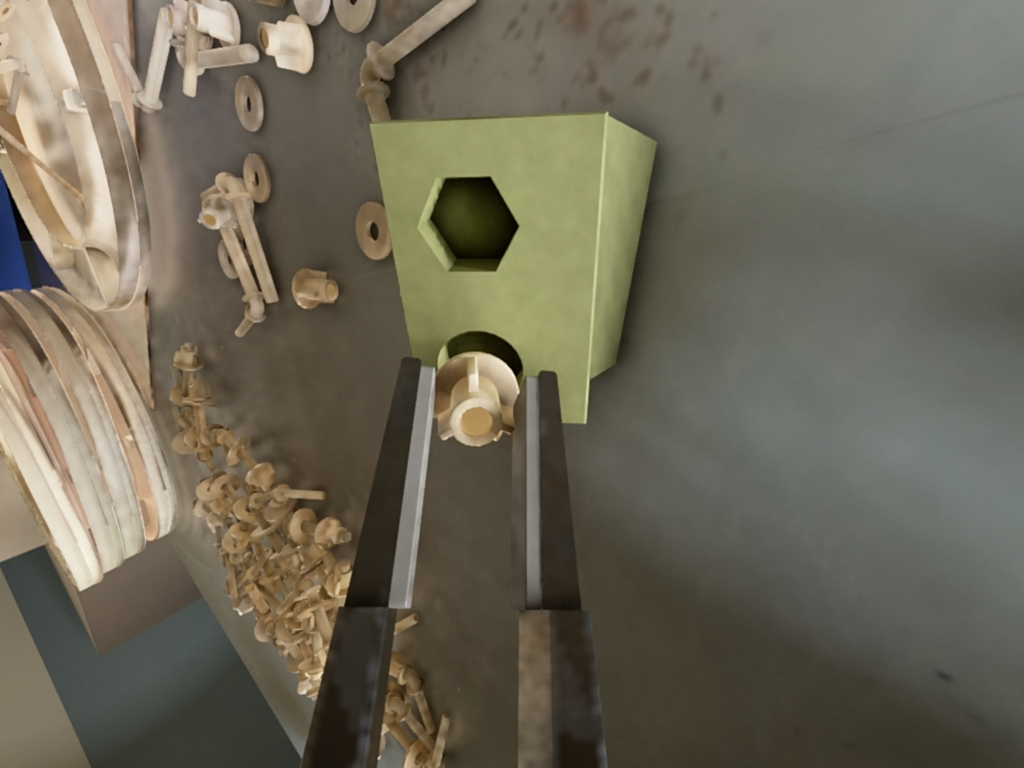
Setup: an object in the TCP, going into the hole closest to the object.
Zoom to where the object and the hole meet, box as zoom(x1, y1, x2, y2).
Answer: zoom(360, 270, 570, 480)
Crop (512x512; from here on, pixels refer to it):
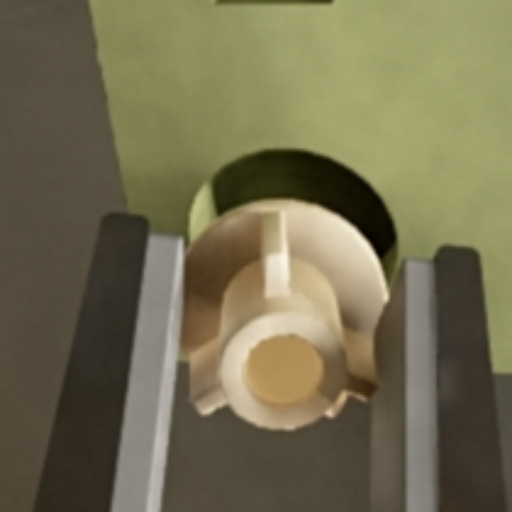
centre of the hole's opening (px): (293, 244)
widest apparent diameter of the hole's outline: 212 px
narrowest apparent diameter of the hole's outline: 178 px
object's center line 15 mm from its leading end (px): (282, 357)
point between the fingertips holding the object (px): (286, 285)
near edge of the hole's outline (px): (322, 154)
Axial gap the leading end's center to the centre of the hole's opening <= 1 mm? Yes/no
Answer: no
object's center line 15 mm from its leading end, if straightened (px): (252, 384)
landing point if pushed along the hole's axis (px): (292, 261)
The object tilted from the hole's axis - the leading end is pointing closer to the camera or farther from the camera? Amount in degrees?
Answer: farther, 15°
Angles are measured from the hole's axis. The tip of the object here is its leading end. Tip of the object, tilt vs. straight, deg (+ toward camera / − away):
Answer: -15°
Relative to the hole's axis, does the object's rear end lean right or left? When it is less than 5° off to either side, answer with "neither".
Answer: right
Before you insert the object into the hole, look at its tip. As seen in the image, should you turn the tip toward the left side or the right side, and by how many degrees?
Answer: The right side, 7 degrees
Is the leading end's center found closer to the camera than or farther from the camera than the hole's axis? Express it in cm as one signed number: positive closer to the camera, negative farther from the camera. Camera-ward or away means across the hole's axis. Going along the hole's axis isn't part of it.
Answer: -0.23
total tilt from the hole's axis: 17°
